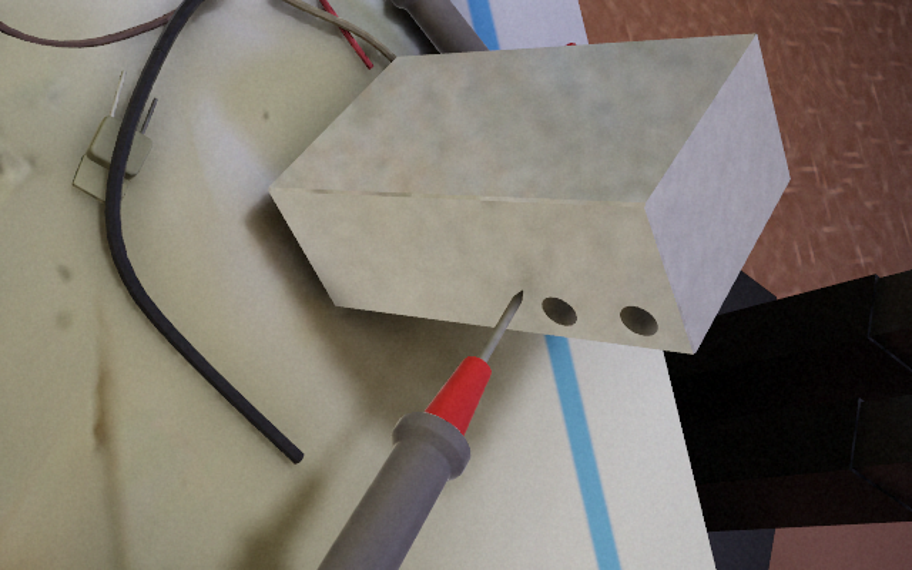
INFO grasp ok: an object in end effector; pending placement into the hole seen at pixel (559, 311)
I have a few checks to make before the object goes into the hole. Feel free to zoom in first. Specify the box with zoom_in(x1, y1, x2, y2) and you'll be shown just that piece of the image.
zoom_in(400, 240, 580, 420)
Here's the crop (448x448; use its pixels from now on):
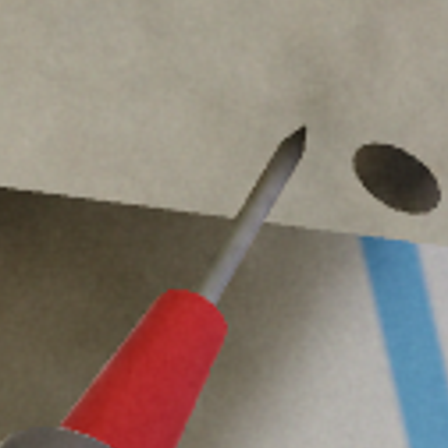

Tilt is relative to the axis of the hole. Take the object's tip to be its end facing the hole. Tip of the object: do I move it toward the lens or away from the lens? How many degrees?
Toward the lens, 8°

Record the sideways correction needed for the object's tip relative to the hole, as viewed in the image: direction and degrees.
Right, 3°

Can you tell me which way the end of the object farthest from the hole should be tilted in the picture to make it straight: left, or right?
Left

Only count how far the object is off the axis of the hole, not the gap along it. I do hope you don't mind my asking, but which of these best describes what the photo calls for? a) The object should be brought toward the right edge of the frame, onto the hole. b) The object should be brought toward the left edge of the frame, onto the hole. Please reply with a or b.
a

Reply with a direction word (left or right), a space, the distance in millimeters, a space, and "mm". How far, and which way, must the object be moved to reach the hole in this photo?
right 8 mm
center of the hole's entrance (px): [396, 178]
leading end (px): [306, 123]
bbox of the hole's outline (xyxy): [353, 142, 440, 214]
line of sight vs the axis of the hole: 54°
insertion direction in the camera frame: [0.51, -0.66, 0.55]
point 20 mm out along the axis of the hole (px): [271, 364]
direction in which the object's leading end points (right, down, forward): [0.42, -0.63, 0.66]
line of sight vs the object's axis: 47°

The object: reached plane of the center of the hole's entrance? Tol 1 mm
yes
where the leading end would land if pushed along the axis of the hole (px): [307, 122]
